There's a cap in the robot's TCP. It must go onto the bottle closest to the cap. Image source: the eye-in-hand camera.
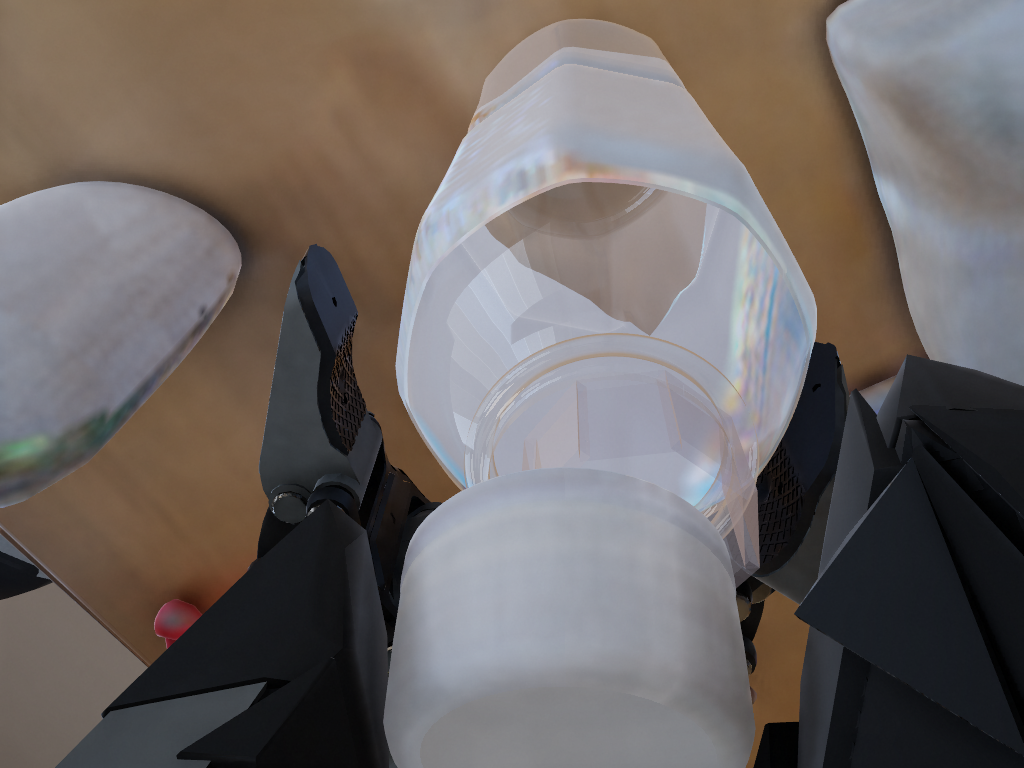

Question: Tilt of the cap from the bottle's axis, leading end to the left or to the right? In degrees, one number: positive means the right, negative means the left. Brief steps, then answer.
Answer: Leading end at (565, 577)
10 mm back along its center line: (566, 675)
If it were straight, that would be at (566, 659)
The difference has a component of 1.9 px to the left
At about 12.06 px/mm, that's 1.9 / 12.06 = 0.2 mm
Its tail end leans asin(0.2 / 10) = 1° that way, so its leading end points to the right
Answer: 1
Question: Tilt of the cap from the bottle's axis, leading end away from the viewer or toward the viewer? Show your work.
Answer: Leading end at (565, 577)
10 mm back along its center line: (566, 675)
If it were straight, that would be at (566, 659)
The difference has a component of 18.5 px away from the viewer
At about 8.75 px/mm, that's 18.5 / 8.75 = 2.1 mm
Its tail end leans asin(2.1 / 10) = 12° that way, so its leading end points toward the viewer
Answer: toward
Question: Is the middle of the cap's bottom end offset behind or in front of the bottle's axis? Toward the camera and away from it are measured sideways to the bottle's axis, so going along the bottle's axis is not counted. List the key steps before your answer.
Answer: Leading end at (565, 577), bottle at (640, 541)
Gap along the axis ≈ 5.7 mm
Pushed straight on, it lands at (565, 538)
Its miss has a component of 7.1 px toward the viewer
Scale that way ≈ 8.07 px/mm
Offset = 7.1 / 8.07 = 0.9 mm
Answer: in front
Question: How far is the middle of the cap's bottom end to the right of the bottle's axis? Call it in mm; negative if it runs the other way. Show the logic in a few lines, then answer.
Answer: Leading end at (565, 577), bottle at (640, 541)
Gap along the axis ≈ 5.7 mm
Pushed straight on, it lands at (565, 538)
Its miss has a component of 74.8 px to the left
Scale that way ≈ 10.2 px/mm
Offset = 74.8 / 10.2 = 7.3 mm
Answer: -7.3
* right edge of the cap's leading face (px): (730, 571)
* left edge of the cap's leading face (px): (407, 582)
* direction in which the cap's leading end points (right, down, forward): [0.04, -0.65, 0.76]
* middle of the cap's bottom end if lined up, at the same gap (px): (646, 580)
